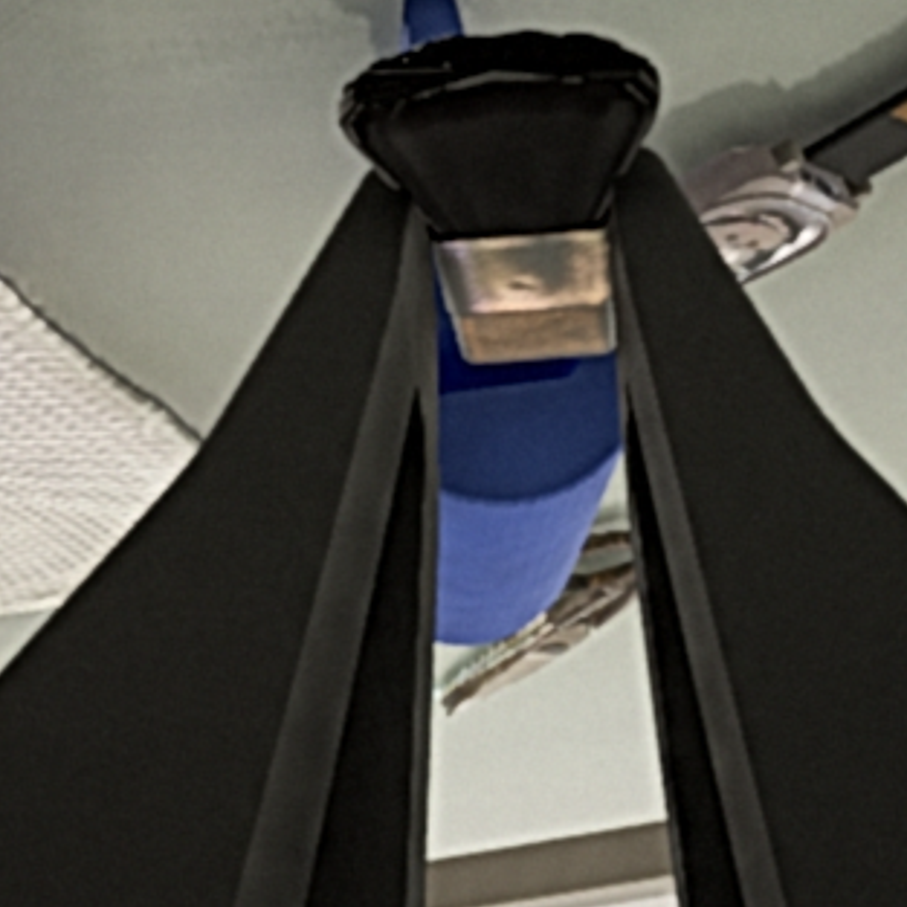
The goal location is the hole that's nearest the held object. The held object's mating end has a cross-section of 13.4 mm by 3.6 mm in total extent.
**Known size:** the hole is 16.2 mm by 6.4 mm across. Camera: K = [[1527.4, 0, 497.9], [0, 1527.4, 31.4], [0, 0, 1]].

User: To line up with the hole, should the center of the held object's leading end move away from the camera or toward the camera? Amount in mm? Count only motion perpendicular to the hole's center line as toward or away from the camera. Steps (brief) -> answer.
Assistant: Leading end at (539, 342), hole at (497, 354)
Gap along the axis ≈ 22.6 mm
Pushed straight in, it lands at (510, 447)
Its miss has a component of 87.1 px toward the camera
Scale that way ≈ 10.17 px/mm
Offset = 87.1 / 10.17 = 8.6 mm
So: away, 8.6 mm

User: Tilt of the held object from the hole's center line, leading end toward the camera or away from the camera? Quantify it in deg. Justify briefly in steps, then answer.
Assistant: Leading end at (539, 342)
30 mm back along its center line: (507, 150)
If it were straight, that would be at (593, 142)
The difference has a component of 24.5 px toward the camera
At about 13.33 px/mm, that's 24.5 / 13.33 = 1.8 mm
Its rear end leans asin(1.8 / 30) = 3° that way, so its leading end points away from the camera
So: away, 3 degrees

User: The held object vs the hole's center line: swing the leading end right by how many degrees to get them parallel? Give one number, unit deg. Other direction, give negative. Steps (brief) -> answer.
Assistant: Leading end at (539, 342)
30 mm back along its center line: (507, 150)
If it were straight, that would be at (593, 142)
The difference has a component of 82.1 px left
At about 15.83 px/mm, that's 82.1 / 15.83 = 5.2 mm
Its rear end leans asin(5.2 / 30) = 10° that way, so its leading end points right
So: -10

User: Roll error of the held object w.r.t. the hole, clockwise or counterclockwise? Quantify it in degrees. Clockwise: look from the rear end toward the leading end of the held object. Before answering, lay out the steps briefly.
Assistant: Across its leading end, its midline runs from (463, 348) to (614, 337)
Matched to the hole, that would run from (464, 357) to (613, 327)
So it's rolled about 8° clockwise
So: clockwise, 8 degrees

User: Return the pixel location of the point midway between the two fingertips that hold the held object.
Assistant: (517, 216)

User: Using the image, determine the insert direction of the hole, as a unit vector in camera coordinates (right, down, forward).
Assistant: [-0.09, 0.59, 0.80]

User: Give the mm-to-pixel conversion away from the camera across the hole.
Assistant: 9.8

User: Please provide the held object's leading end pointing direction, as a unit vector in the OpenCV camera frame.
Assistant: [0.09, 0.57, 0.82]
